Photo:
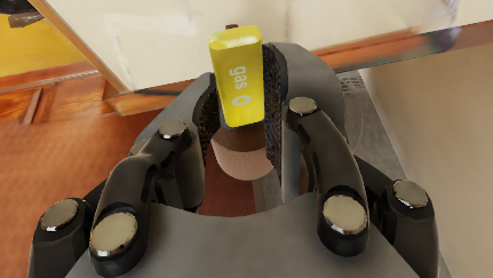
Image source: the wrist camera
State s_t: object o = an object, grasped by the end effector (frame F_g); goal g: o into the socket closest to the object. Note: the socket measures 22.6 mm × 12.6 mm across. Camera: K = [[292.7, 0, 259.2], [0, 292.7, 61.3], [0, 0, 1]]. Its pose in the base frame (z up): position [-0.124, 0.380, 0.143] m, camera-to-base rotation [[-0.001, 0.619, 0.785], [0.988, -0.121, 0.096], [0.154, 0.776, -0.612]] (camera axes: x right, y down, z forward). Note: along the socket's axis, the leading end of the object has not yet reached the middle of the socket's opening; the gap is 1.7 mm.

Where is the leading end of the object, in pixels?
[244, 116]
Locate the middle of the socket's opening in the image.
[245, 114]
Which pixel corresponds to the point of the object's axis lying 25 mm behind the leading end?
[241, 90]
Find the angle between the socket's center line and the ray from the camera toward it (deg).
28
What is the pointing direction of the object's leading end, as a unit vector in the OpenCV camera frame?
[0.03, 0.65, 0.76]
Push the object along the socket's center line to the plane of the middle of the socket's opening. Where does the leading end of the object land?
[245, 118]
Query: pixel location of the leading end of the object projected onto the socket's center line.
[245, 112]
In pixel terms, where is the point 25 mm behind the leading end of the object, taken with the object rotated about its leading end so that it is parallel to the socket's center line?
[242, 92]
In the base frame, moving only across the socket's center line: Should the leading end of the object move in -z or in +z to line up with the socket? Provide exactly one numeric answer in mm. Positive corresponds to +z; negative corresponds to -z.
-2.6
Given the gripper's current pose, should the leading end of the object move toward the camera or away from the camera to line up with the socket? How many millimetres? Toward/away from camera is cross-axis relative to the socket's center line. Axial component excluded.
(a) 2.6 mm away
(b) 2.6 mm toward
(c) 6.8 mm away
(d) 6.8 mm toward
a
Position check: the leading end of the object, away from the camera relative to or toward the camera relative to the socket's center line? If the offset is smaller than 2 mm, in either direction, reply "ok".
toward
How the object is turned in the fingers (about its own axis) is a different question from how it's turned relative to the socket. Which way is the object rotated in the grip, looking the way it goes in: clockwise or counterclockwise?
counterclockwise
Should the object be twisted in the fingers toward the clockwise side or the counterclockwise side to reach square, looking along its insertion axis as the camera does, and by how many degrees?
the clockwise side, 10 degrees
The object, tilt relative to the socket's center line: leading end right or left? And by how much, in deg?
1 degree right
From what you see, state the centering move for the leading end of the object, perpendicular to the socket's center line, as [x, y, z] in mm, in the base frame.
[0.0, 0.4, -2.6]
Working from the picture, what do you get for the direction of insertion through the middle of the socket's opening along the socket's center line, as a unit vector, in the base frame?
[1.00, 0.00, 0.00]
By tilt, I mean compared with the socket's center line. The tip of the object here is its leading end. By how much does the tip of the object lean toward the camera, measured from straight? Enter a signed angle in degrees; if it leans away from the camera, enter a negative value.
3°
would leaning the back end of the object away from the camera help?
no
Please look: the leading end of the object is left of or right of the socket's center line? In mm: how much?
0.2 mm left
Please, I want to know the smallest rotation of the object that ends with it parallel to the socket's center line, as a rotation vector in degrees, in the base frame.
[0, 3, -1]
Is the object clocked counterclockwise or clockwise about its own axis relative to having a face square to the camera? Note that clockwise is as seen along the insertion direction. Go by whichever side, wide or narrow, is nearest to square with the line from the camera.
counterclockwise
